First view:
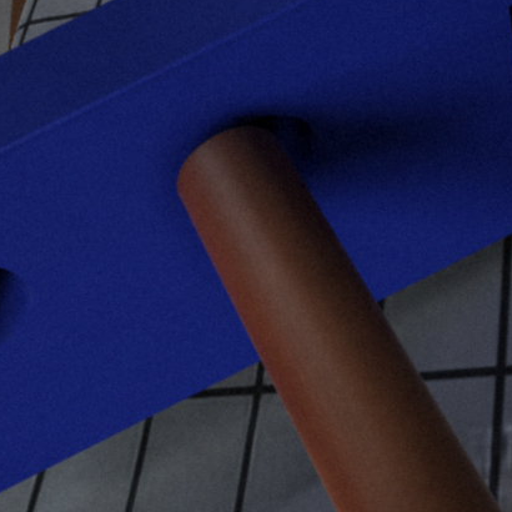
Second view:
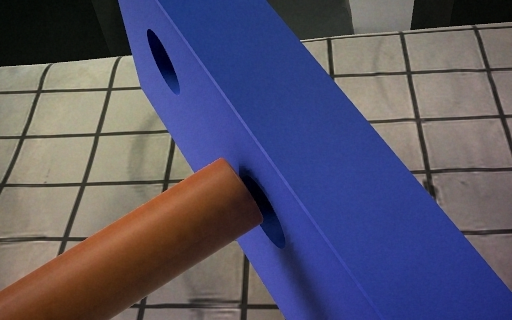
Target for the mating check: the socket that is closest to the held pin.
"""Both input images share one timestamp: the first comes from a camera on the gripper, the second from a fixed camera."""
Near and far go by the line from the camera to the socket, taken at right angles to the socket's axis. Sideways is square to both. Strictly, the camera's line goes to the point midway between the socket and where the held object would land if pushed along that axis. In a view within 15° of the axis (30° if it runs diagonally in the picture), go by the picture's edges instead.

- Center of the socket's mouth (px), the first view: [263, 164]
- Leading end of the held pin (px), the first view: [228, 166]
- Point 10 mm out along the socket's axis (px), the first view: [278, 190]
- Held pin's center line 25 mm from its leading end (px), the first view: [272, 246]
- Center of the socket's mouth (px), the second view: [263, 212]
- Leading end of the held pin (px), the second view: [243, 188]
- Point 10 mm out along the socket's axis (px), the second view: [237, 225]
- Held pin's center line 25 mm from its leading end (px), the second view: [179, 228]
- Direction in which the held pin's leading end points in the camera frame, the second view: [0.84, -0.52, 0.16]
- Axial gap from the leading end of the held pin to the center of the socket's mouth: 3.0 mm
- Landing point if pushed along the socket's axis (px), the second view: [251, 184]
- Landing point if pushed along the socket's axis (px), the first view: [224, 159]

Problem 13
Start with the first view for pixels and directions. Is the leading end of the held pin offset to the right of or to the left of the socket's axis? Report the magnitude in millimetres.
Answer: 7.5 mm left

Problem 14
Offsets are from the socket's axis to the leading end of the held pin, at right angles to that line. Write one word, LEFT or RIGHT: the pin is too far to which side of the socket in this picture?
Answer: LEFT

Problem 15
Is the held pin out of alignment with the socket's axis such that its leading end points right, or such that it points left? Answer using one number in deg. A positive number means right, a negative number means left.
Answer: -1

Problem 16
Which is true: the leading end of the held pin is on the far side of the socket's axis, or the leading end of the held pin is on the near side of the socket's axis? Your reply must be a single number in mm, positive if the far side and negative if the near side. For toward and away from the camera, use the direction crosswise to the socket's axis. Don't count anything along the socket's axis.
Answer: -7.6

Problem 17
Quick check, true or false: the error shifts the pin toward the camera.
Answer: True

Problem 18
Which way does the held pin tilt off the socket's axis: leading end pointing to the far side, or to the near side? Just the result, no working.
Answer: Near side

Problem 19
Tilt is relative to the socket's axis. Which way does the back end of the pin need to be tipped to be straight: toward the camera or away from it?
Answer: The back end needs to be tipped toward the camera.
